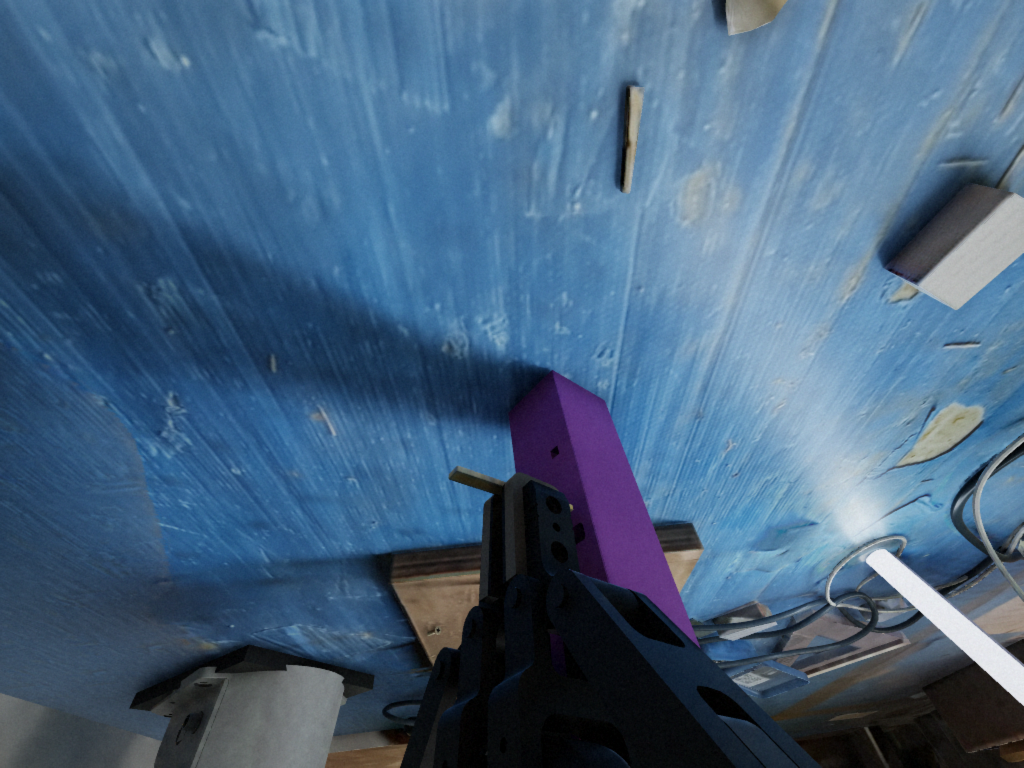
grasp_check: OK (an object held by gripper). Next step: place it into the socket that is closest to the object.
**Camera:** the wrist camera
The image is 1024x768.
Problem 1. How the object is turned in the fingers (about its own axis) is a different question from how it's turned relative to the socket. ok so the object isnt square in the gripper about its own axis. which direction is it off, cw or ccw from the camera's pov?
cw

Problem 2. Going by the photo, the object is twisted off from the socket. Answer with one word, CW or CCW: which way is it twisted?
CW

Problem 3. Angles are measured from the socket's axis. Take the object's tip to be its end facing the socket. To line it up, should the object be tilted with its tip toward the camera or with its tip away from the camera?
Tilt it 4° with its tip away from the camera.

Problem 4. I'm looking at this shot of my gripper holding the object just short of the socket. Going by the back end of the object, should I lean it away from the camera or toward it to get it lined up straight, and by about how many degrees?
Toward the camera, 4°

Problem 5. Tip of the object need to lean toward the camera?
No

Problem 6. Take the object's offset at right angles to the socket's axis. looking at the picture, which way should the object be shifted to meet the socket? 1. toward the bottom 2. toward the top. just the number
1

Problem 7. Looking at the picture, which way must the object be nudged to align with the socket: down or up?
Down

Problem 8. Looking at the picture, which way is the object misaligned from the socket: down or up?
Up

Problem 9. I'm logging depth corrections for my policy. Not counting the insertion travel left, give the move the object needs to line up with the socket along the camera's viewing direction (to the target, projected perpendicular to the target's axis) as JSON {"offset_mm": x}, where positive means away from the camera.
{"offset_mm": -4.3}

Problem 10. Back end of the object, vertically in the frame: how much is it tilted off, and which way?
2°, down
